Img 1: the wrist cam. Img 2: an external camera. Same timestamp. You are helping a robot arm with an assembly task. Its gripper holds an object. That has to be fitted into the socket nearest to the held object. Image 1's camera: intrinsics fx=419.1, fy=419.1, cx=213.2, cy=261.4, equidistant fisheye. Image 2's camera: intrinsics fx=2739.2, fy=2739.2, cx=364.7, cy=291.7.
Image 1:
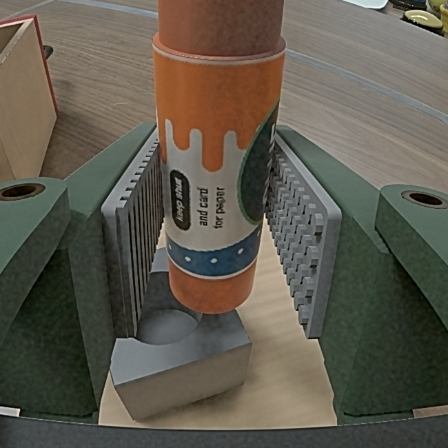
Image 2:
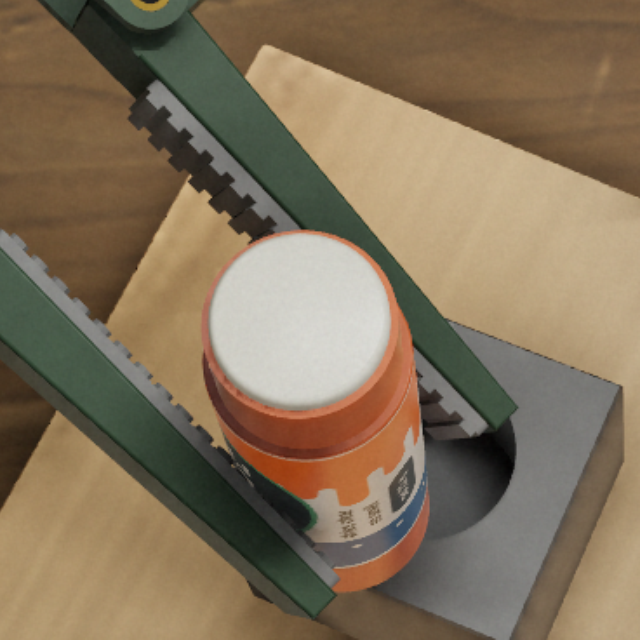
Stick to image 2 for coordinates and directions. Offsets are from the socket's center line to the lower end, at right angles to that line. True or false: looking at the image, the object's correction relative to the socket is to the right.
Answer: True
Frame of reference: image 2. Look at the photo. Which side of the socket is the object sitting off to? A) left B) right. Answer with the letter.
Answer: A
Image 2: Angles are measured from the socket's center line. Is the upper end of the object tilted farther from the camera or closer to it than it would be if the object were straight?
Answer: closer
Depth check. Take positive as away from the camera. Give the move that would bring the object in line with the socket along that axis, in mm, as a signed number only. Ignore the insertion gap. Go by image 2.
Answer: +11
